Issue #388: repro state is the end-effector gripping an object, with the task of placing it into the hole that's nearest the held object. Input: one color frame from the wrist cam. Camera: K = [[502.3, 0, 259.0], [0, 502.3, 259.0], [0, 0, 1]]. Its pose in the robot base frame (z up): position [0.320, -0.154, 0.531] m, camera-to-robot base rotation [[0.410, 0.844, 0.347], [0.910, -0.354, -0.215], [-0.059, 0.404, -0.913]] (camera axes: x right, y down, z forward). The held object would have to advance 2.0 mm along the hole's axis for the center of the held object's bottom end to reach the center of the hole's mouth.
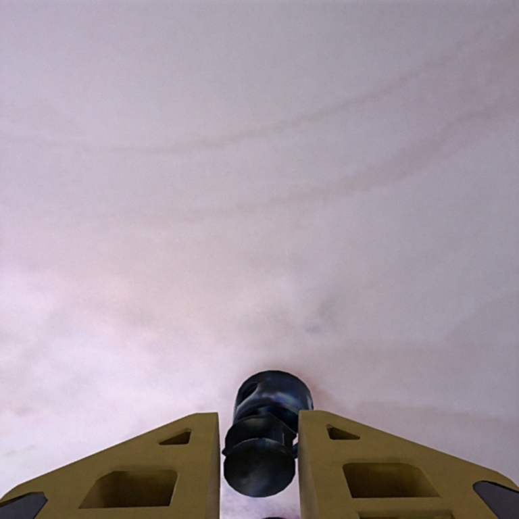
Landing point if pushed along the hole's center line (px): [259, 433]
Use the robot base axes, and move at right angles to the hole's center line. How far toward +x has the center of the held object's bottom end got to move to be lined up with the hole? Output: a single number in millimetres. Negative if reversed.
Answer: 1.0
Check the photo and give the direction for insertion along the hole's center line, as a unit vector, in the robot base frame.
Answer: [0.00, 0.00, -1.00]
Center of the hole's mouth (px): [272, 434]
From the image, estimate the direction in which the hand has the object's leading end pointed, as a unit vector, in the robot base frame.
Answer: [-0.02, -0.07, -1.00]
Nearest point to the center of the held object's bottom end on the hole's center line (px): [272, 441]
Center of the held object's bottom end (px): [258, 441]
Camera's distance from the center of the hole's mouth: 10.4 cm
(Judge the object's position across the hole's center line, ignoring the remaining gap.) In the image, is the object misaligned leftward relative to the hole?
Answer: Yes
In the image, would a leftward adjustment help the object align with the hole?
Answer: No
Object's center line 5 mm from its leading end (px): [259, 461]
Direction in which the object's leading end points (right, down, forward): [-0.02, -0.39, 0.92]
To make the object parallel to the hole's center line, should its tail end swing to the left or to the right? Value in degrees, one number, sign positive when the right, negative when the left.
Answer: -4.3
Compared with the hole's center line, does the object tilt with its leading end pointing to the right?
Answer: No
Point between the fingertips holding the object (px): [258, 428]
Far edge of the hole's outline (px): [270, 459]
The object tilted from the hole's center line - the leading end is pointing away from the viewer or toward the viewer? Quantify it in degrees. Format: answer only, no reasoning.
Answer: Away, 0.9°
